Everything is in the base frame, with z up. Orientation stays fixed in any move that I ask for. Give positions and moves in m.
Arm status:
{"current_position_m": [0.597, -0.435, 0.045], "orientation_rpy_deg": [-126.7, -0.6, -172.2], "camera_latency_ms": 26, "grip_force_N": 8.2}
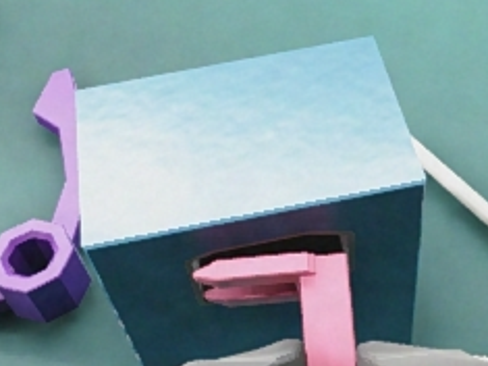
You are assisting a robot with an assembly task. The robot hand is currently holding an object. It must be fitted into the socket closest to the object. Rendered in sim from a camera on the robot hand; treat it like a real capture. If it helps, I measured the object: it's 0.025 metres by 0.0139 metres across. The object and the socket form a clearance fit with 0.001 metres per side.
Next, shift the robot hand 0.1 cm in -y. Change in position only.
[0.000, -0.001, 0.000]
